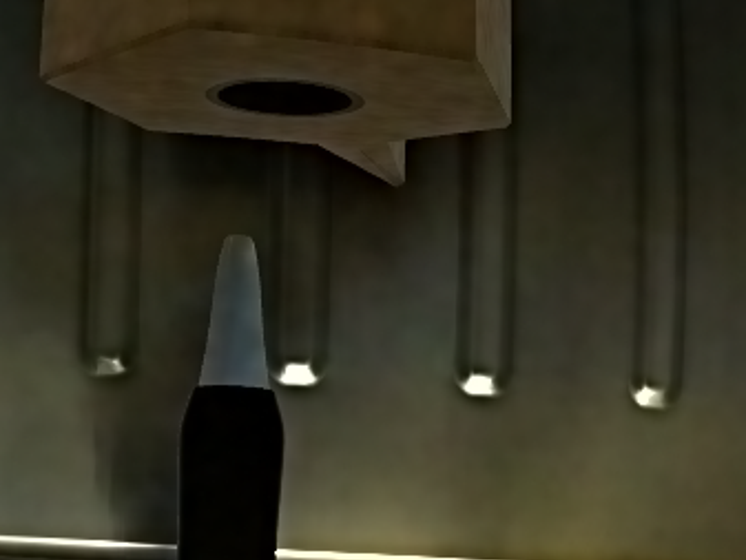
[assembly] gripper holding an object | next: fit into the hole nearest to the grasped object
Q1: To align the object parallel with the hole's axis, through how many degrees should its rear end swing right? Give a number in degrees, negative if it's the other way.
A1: -1.2
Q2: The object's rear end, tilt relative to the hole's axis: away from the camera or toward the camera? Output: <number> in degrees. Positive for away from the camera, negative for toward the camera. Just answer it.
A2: -8.0
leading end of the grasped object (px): [238, 237]
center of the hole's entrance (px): [284, 99]
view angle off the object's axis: 75.3°
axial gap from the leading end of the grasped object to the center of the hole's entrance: 15.2 mm
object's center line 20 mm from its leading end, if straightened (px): [228, 429]
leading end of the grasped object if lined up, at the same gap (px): [279, 240]
